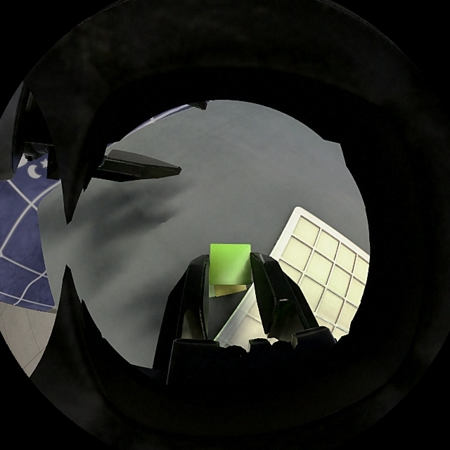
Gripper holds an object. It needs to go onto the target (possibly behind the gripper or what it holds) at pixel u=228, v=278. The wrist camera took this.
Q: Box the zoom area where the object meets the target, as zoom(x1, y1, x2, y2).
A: zoom(180, 210, 280, 310)
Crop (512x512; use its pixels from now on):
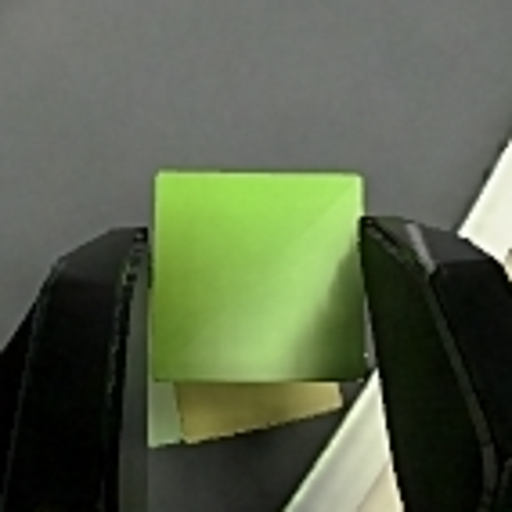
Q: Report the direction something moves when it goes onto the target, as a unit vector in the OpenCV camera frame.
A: [-0.07, 0.47, 0.88]
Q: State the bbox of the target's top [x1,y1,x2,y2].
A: [152, 257, 344, 443]
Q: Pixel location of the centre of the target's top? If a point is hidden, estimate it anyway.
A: (247, 348)
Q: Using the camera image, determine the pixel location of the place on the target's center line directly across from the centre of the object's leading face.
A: (271, 296)
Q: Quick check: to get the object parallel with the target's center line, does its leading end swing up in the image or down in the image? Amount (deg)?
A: Down, 8°
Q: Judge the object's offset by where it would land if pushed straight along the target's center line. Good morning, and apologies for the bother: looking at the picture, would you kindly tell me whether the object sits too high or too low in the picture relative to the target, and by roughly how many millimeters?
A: Too high, by 2 mm
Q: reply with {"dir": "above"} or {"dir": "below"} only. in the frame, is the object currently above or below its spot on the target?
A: {"dir": "above"}
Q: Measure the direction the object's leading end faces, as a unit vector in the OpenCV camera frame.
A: [-0.04, 0.34, 0.94]
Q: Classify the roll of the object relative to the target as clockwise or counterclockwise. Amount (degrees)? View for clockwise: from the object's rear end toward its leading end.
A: Clockwise, 13°
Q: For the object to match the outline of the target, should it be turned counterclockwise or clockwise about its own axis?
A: Counterclockwise
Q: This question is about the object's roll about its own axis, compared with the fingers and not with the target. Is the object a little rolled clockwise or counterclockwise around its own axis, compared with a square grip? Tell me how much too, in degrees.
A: Clockwise, 1°
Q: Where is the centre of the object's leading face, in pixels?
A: (258, 279)
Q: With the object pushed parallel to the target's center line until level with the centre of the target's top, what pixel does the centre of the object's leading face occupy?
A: (237, 335)
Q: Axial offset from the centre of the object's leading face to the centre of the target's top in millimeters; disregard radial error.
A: Unclear when looking along the axis: about 26 to 42 mm. A look from the side would settle it.
